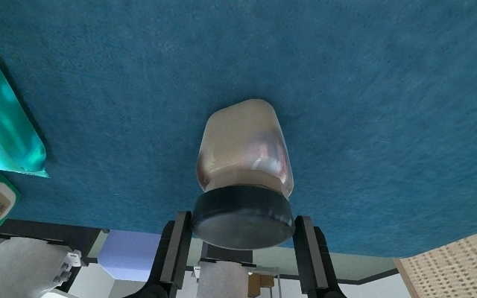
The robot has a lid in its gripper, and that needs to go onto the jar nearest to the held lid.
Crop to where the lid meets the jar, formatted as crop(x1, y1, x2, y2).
crop(180, 80, 360, 260)
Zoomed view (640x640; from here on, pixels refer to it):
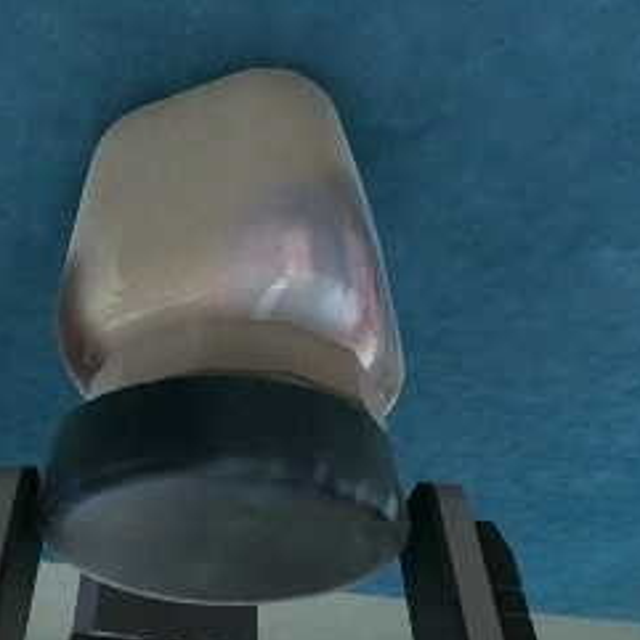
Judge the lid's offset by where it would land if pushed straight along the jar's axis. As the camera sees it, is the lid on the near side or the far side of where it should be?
the near side
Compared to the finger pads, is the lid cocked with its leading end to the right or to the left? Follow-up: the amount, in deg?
right, 0.3°
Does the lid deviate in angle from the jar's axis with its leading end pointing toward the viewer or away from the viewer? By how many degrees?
toward, 1.1°
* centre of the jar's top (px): (234, 453)
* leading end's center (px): (221, 473)
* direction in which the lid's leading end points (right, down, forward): [0.03, -0.72, 0.70]
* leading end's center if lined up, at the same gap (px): (234, 486)
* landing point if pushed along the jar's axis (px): (222, 440)
